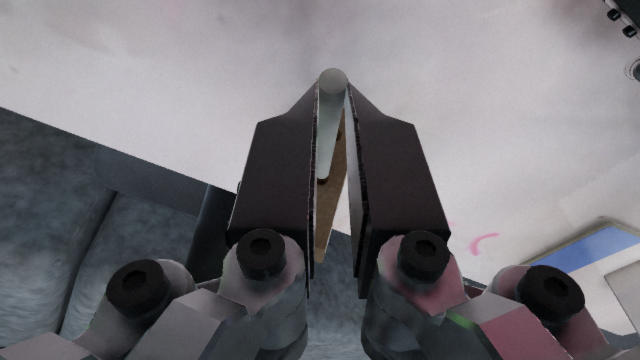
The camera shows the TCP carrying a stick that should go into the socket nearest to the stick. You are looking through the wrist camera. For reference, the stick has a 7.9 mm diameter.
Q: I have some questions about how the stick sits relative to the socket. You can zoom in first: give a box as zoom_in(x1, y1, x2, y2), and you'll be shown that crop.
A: zoom_in(250, 110, 350, 210)
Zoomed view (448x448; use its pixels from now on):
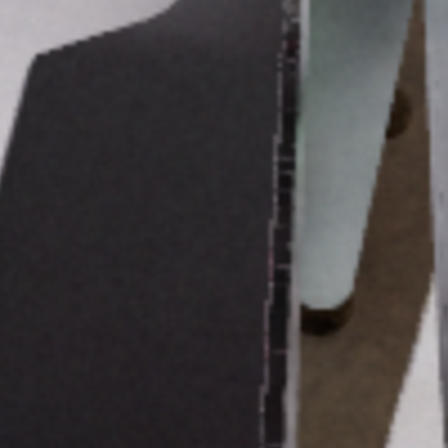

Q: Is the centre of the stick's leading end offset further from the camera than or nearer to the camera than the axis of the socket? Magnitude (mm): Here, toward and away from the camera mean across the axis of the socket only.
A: 0 mm

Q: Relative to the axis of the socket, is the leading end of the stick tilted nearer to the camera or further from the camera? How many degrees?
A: Further, 15°

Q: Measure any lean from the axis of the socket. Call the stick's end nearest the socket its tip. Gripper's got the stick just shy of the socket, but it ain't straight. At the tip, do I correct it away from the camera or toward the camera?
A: Toward

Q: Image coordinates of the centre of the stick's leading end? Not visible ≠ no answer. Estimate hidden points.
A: (322, 280)

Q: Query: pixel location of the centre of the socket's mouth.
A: (317, 302)

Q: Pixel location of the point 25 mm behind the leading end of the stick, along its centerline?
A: (328, 227)

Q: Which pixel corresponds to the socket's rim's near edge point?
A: (314, 335)

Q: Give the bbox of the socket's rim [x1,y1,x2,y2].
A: [280, 270, 354, 335]

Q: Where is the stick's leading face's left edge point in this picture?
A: (290, 277)

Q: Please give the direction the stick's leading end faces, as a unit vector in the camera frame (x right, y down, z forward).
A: [-0.02, 0.21, 0.98]

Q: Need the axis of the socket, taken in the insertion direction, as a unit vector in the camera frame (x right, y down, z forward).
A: [-0.04, 0.46, 0.89]

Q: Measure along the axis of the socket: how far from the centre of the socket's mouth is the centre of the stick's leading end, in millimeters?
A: 6 mm

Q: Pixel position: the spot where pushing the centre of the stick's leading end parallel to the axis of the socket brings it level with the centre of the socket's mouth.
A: (319, 303)
